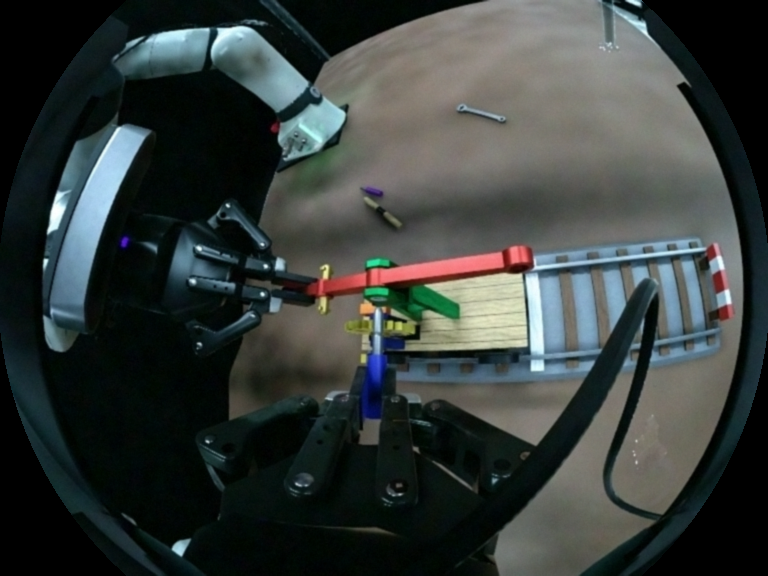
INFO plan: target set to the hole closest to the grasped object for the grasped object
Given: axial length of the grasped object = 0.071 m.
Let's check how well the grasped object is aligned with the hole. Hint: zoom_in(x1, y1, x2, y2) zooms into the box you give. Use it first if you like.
zoom_in(340, 280, 440, 380)
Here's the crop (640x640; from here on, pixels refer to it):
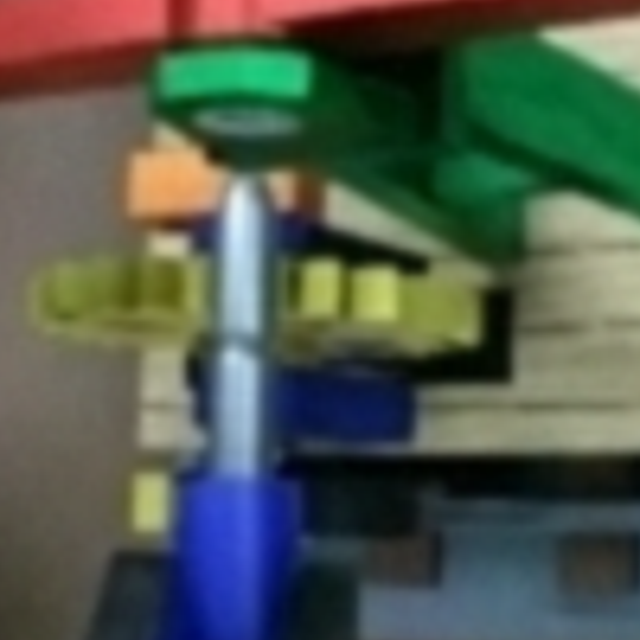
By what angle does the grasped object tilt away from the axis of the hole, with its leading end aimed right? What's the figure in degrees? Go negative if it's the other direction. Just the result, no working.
-1
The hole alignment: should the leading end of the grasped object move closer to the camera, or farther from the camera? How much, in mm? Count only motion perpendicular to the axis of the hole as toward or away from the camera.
Hard to tell from this view: probably between 3.0 mm farther and 16.0 mm farther. A closer look or another angle would help.
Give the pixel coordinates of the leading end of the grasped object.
(247, 180)
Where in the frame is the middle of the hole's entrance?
(248, 121)
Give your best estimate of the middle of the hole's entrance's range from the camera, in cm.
18.7 cm
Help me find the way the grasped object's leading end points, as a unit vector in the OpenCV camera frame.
[0.02, -0.94, 0.35]
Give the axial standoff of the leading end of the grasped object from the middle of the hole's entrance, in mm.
8.3 mm
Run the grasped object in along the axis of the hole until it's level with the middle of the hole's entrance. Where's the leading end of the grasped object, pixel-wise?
(251, 102)
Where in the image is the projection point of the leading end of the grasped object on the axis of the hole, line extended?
(245, 196)
